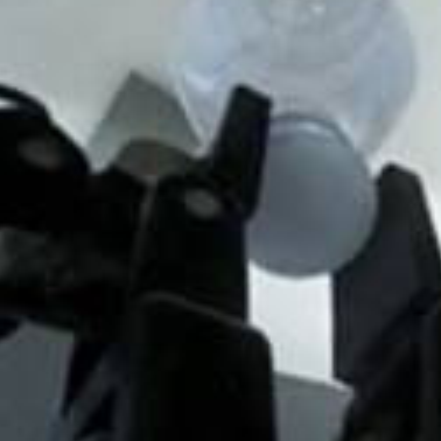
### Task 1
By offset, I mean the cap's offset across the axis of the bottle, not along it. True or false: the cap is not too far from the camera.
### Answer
True

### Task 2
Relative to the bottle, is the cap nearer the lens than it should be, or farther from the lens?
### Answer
Nearer

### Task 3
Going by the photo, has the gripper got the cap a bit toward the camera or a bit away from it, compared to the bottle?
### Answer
A bit toward the camera, 1.6 mm.

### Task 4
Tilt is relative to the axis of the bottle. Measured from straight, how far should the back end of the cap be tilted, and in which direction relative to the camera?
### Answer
17°, away from the camera

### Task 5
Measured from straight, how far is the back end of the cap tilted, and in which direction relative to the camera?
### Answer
17°, toward the camera

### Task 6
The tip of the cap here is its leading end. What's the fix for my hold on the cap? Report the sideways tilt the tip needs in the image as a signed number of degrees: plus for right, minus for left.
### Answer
8°
